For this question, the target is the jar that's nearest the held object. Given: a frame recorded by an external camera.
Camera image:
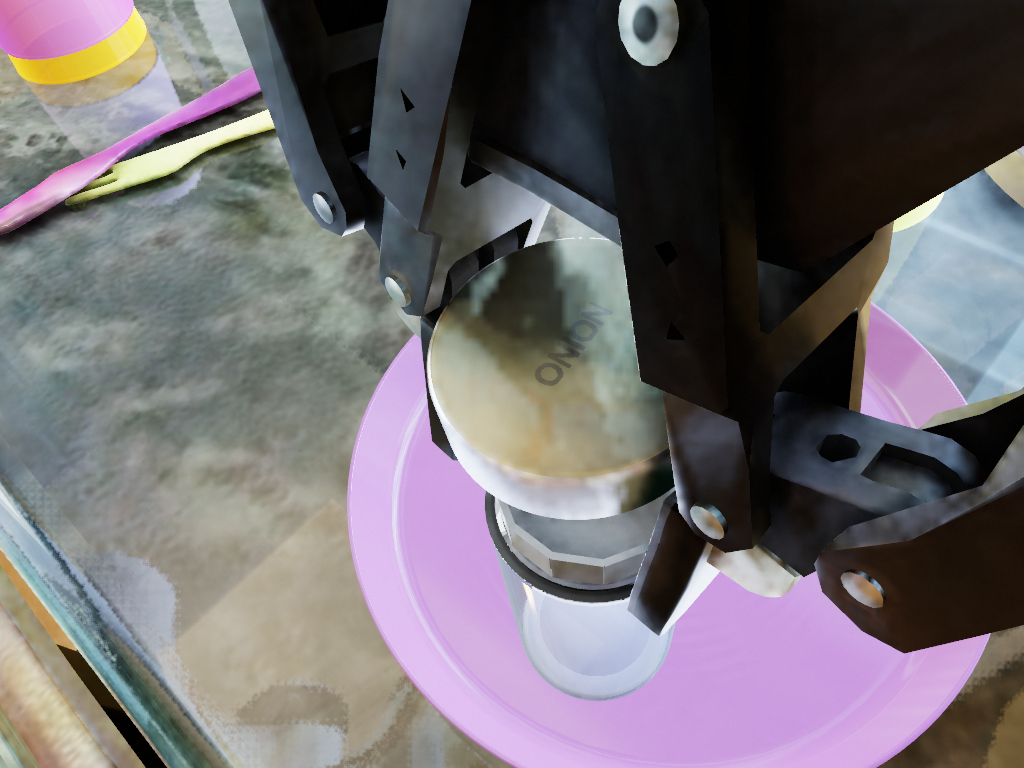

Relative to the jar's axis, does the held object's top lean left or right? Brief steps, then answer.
Leading end at (578, 391)
10 mm back along its center line: (574, 355)
If it were straight, that would be at (576, 353)
The difference has a component of 2.3 px left
At about 6.82 px/mm, that's 2.3 / 6.82 = 0.3 mm
Its top leans asin(0.3 / 10) = 2° that way, so its leading end points right
Answer: left
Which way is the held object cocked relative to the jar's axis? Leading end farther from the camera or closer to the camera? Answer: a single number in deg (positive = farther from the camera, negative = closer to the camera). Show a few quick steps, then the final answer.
If it were straight, the held object would be seen about 35° from end-on
It's seen about 32° from end-on
Its top leans 35 - 32 = 3° closer to the camera, so its leading end points farther from the camera
Answer: 3
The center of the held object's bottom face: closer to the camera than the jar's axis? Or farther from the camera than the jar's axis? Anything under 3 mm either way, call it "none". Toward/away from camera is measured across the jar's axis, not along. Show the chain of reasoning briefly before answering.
Leading end at (578, 391), jar at (590, 472)
Gap along the axis ≈ 29.3 mm
Pushed straight on, it lands at (582, 480)
Its miss has a component of 7.0 px closer to the camera
Scale that way ≈ 4.67 px/mm
Offset = 7.0 / 4.67 = 1.5 mm
Answer: none
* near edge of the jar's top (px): (594, 566)
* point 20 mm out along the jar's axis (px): (588, 415)
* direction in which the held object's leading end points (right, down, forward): [0.13, 0.54, 0.83]
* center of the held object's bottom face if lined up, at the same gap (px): (587, 383)
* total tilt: 3°
